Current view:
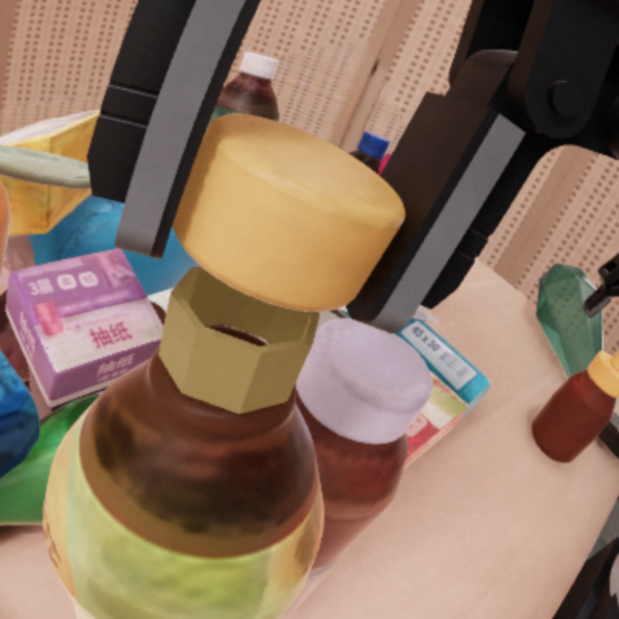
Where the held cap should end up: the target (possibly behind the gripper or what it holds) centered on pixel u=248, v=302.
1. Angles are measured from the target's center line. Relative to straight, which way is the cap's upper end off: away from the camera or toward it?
Its upper end is off toward the camera.
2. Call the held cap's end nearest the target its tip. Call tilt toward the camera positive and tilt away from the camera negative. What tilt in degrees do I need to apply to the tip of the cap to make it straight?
+2.4°
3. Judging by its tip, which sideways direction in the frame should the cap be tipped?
Right
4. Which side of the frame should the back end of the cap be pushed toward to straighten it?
Left
